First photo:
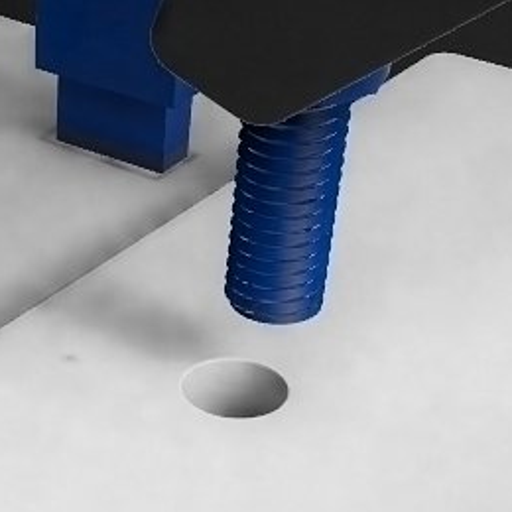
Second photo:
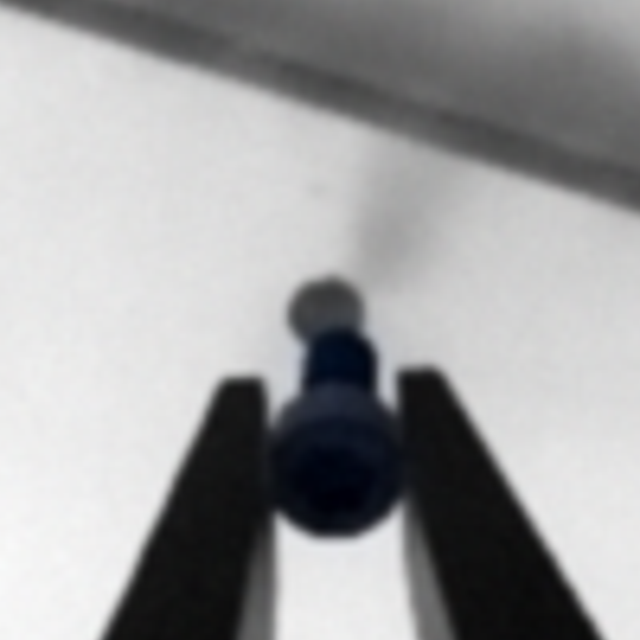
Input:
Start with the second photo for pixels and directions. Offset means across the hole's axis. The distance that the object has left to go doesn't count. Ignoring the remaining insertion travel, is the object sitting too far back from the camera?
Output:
Yes.
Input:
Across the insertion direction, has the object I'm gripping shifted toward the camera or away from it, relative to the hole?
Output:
It has shifted away from the camera.
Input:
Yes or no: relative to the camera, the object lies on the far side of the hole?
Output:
Yes
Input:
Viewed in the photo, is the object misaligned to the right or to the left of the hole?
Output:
Right
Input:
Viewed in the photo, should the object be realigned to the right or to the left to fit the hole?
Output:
Left
